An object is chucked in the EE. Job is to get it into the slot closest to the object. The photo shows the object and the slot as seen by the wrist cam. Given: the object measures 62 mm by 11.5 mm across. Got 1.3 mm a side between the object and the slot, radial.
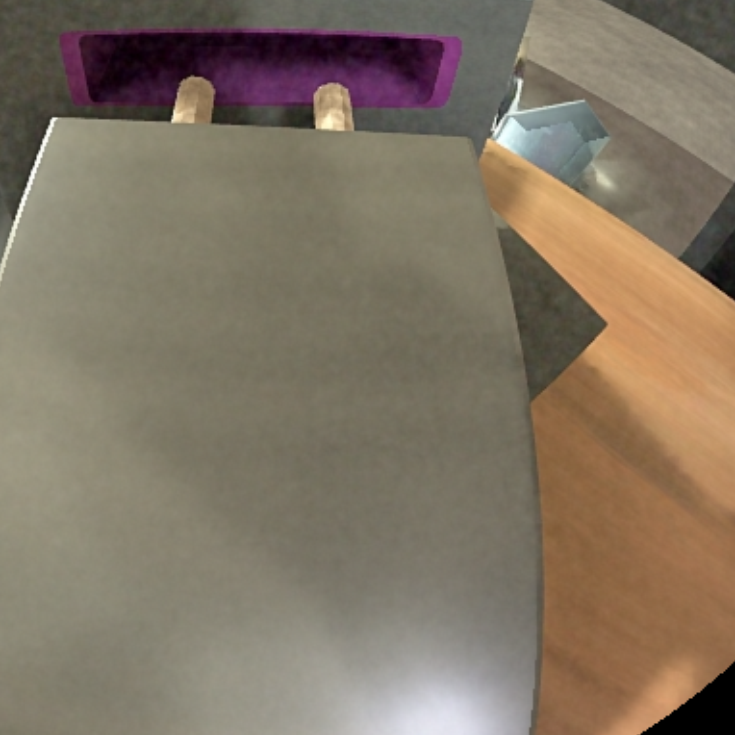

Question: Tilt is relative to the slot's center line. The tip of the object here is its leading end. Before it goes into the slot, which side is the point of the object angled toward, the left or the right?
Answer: It's angled toward the right.
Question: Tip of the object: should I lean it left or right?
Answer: Left.
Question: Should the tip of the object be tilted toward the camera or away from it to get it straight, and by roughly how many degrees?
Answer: Away from the camera, 10.8°
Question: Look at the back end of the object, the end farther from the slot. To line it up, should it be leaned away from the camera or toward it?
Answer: Toward it
